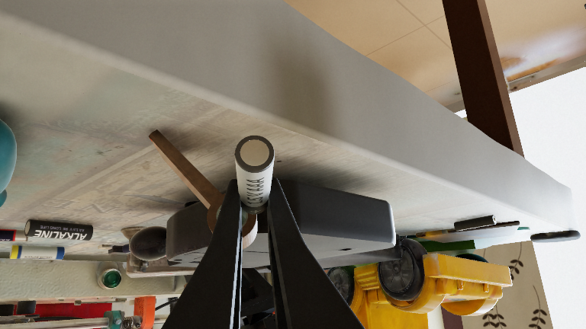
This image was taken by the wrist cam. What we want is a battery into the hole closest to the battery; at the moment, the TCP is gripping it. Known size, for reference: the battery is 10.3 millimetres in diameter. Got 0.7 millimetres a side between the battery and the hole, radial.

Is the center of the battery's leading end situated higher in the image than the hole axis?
no

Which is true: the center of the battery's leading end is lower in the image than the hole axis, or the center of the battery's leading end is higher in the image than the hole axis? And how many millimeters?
lower, 2 mm

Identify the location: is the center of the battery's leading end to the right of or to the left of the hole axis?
right

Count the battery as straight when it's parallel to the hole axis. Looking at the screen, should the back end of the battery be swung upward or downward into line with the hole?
downward

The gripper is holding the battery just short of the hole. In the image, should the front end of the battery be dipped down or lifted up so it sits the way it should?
up
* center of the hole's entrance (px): (232, 215)
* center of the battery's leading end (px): (254, 201)
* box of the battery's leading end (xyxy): [240, 188, 268, 215]
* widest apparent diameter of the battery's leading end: 28 px
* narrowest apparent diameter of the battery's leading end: 27 px
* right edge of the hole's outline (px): (245, 216)
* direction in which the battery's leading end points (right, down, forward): [-0.09, 0.37, 0.93]

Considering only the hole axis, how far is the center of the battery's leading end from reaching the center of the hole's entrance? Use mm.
Unclear from nearly end-on: about 29 to 48 mm. A look from the side would settle it.
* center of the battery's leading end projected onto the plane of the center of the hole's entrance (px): (255, 220)
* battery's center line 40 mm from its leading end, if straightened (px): (252, 165)
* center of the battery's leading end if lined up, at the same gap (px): (226, 195)
